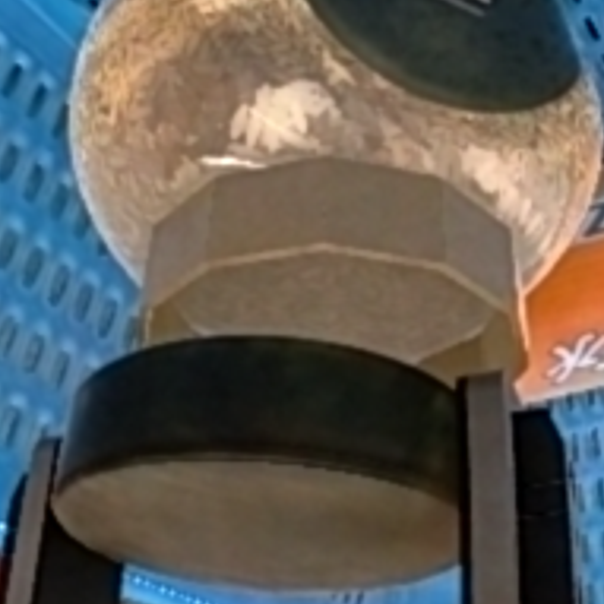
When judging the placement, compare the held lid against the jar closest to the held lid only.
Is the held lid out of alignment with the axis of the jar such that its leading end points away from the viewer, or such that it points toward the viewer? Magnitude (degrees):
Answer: 1 degree away

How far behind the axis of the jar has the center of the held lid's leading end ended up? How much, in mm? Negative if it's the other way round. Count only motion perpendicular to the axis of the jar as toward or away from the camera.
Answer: 14.7

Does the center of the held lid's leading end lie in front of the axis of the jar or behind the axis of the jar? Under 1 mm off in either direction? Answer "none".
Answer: Behind
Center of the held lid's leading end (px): [275, 437]
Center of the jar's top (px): [329, 364]
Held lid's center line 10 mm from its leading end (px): [270, 496]
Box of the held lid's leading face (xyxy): [71, 329, 482, 508]
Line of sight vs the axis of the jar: 61 degrees
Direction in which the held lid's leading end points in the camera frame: [0.10, -0.85, 0.51]
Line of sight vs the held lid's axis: 66 degrees
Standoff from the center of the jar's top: 5.9 mm
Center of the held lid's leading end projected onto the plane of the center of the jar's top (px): [277, 404]
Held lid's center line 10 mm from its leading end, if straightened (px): [270, 496]
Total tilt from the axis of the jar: 1 degree
